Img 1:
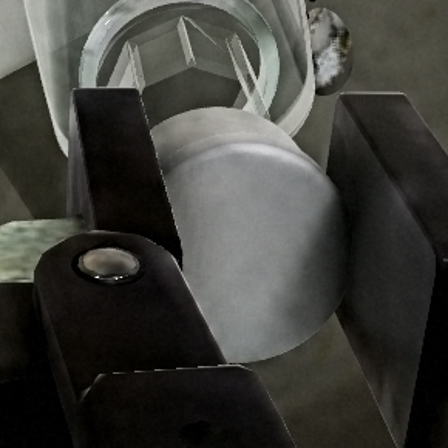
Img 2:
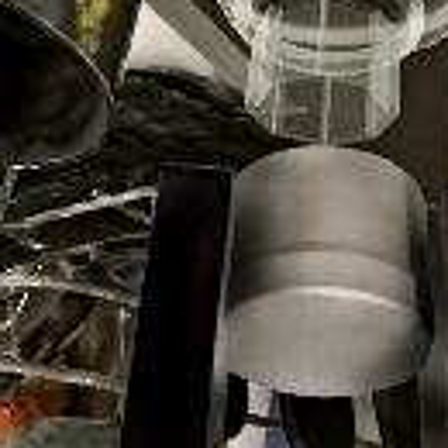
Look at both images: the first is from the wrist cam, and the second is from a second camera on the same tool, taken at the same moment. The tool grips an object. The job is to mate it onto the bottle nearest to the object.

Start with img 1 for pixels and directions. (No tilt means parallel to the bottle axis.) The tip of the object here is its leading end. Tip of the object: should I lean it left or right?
Right.

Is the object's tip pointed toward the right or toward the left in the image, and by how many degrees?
Toward the left, 6°

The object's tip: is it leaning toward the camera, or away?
away

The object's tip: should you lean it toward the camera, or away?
toward

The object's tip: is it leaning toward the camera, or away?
away

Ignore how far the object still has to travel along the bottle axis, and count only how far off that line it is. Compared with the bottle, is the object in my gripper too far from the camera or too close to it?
It's too far from the camera.

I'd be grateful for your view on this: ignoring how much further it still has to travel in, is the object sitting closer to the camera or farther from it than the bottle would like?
farther

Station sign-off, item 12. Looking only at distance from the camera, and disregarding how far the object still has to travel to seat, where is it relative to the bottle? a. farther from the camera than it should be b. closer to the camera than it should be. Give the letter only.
a
